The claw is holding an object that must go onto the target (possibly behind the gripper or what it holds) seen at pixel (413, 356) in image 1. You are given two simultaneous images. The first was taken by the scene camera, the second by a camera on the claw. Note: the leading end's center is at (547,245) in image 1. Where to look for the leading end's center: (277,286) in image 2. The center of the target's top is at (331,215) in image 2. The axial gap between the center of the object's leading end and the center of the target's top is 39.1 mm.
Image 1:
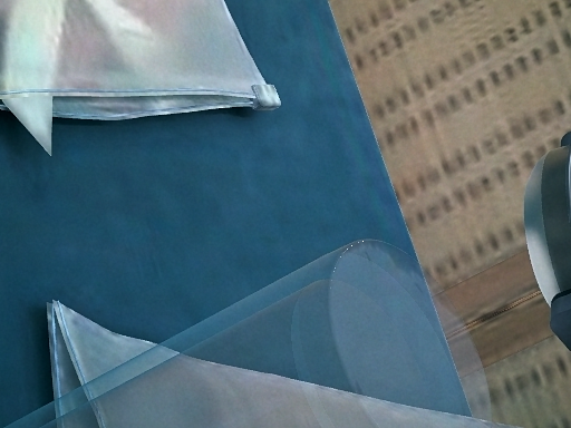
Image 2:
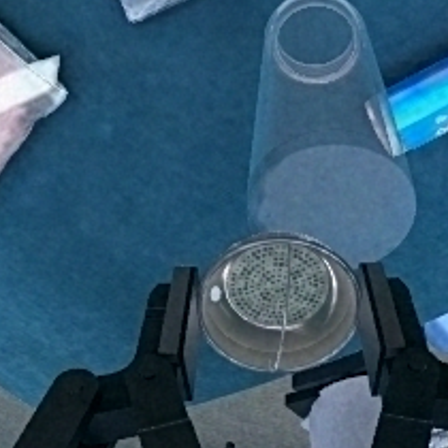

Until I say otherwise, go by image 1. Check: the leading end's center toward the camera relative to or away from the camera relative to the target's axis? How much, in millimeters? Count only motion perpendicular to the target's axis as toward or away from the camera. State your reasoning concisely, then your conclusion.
Image 1: leading end at (547,245), target at (413,356)
Image 2: leading end at (277,286), target at (331,215)
Let g be the gap along the axis, d the offset away from image 1's camera, and s the offset downward in image 1
s ≈ -10.3 mm
In image 1 it looks 42.5 mm out along the axis: 0.87 g + 0.5 d + 0.01 s = 42.5
In image 2 it looks 21.9 mm out along the axis: 0.66 g - 0.54 d - 0.52 s = 21.9
Solving: g = 39.1 mm, d = 17.2 mm
Answer: Away, 17.2 mm

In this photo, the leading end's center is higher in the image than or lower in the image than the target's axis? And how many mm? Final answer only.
Higher, 10.3 mm

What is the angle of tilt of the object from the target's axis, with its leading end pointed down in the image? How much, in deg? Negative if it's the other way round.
-15

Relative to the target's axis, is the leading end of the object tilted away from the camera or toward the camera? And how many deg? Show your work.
If it were straight, the object would be seen about 66° from end-on
It's seen about 74° from end-on
Its rear end leans 74 - 66 = 8° away from the camera, so its leading end points toward the camera
Answer: Toward, 8 deg
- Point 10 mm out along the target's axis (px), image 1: (444,341)
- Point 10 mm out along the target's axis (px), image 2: (333,233)
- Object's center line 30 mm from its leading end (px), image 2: (281,341)
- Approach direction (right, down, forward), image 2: [0.02, -0.50, 0.87]
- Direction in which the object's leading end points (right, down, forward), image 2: [-0.03, -0.23, 0.97]
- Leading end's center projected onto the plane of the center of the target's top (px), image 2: (280,209)
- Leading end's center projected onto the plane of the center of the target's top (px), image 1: (425,306)
